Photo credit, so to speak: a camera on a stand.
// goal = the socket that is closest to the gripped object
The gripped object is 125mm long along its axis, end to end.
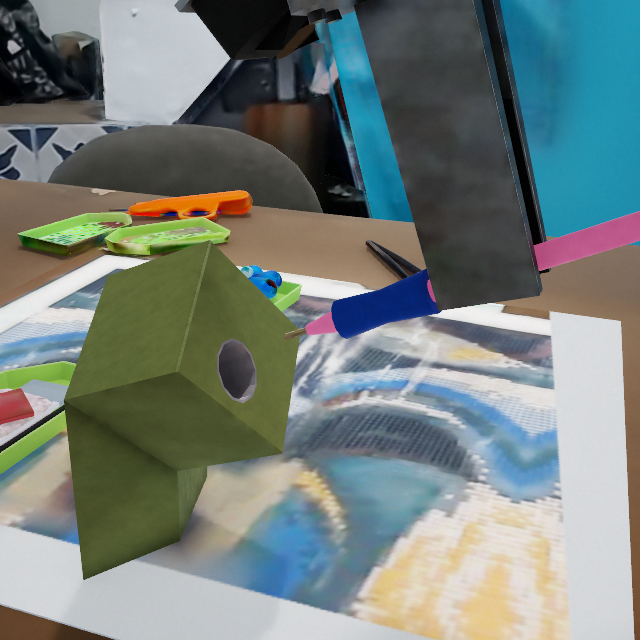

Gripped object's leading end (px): (285, 337)
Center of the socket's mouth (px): (237, 370)
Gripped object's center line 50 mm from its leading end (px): (447, 286)
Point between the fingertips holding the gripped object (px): (495, 284)
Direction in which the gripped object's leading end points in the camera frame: [-0.83, 0.27, 0.49]

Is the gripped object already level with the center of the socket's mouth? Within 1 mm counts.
No
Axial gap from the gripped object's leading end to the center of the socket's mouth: 13 mm
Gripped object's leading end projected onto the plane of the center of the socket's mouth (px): (247, 346)

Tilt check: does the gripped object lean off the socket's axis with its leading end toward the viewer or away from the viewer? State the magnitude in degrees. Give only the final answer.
Away, 1°

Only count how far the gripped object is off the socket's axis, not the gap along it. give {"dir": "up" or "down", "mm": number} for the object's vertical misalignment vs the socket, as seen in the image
{"dir": "up", "mm": 6}

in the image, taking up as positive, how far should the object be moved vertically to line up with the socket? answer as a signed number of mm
-6 mm

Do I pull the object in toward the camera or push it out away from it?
Pull it in toward the camera, 8 mm.

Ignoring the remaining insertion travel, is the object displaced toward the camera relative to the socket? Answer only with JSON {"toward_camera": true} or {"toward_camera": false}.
{"toward_camera": false}
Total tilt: 3°
